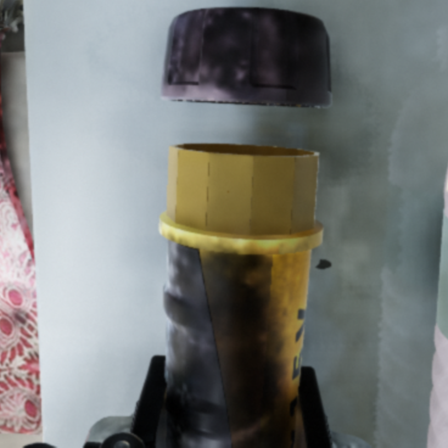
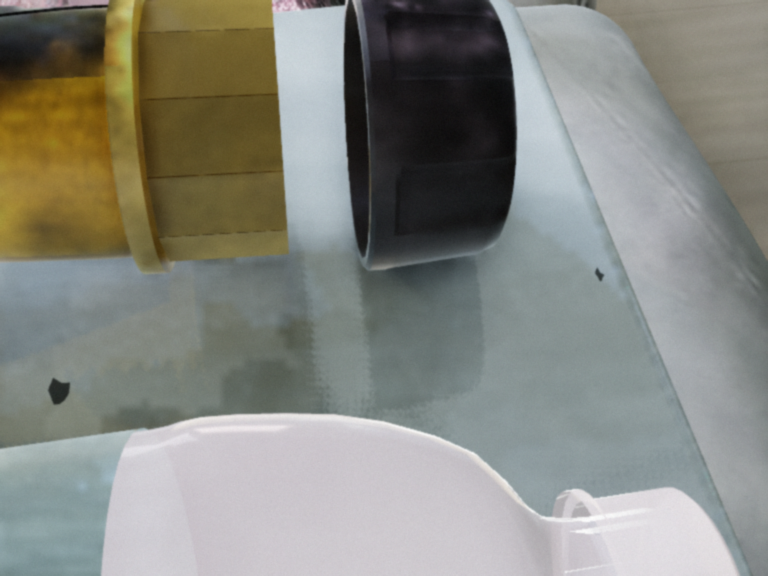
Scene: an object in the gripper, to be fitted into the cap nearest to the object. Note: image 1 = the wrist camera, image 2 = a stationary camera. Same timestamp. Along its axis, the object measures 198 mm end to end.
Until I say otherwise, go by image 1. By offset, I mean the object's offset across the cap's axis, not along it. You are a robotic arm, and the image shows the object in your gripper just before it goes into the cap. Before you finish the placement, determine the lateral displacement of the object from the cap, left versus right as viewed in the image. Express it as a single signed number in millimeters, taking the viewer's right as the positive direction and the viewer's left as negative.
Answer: +0.6 mm
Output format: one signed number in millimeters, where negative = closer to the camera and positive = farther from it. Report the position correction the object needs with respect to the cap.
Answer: 2.2
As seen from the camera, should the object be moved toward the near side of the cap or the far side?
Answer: far
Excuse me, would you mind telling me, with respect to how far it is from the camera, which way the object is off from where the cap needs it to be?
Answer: Too near the camera
